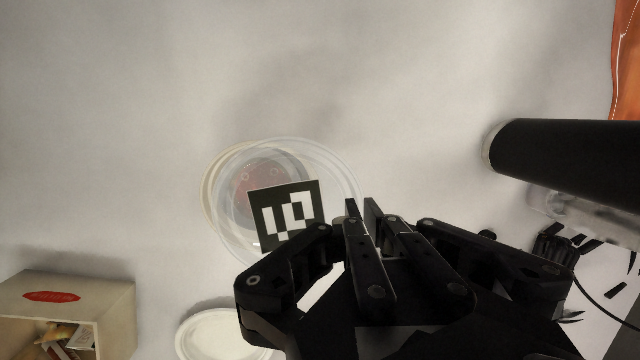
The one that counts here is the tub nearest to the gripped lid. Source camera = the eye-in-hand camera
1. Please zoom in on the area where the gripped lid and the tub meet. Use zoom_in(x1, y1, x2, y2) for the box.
zoom_in(140, 60, 440, 360)
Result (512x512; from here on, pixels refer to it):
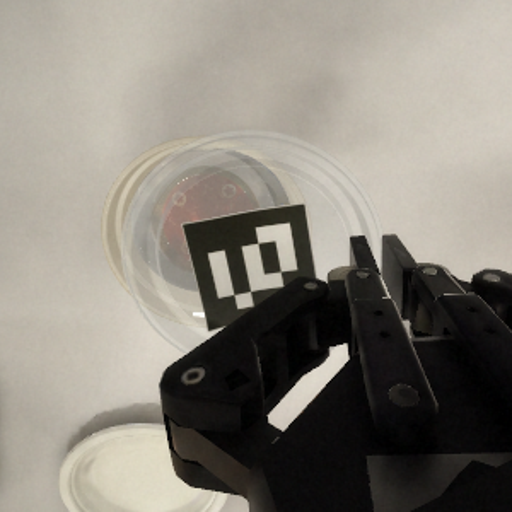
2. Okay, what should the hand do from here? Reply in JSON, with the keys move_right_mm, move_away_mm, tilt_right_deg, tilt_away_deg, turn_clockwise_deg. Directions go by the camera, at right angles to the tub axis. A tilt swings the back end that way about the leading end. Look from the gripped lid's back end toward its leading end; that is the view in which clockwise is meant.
{"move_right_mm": -25.0, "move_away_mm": 11.7, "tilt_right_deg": 4, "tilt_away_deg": 1, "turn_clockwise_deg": 0}
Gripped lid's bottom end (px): [256, 257]
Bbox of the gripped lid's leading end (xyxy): [146, 148, 364, 349]
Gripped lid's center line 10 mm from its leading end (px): [254, 266]
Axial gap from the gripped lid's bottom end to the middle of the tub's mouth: 0.0298 m
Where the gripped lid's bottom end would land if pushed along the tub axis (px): [258, 233]
